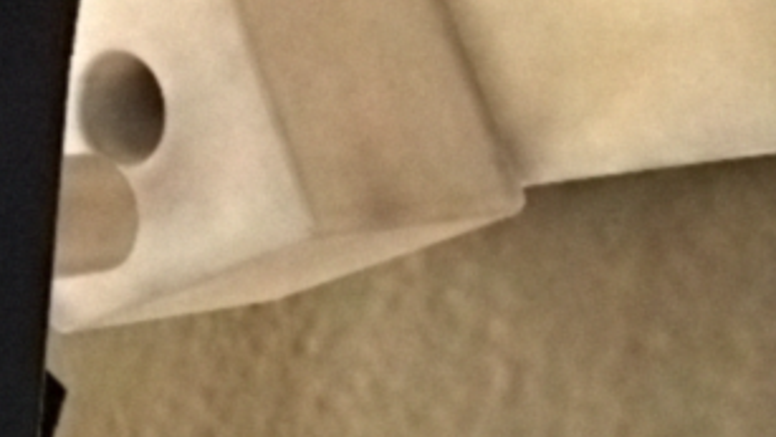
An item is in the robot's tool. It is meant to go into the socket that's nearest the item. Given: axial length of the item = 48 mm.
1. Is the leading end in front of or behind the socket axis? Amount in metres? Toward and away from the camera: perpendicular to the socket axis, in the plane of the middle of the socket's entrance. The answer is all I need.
In front, 0.0029 m

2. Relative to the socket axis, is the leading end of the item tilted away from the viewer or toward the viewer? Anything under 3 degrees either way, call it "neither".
neither

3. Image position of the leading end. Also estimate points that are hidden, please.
(96, 211)

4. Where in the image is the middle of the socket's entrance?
(117, 108)

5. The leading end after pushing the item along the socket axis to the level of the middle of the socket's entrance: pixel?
(156, 205)

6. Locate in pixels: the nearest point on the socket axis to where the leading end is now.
(57, 112)

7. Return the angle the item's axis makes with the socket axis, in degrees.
1 degree
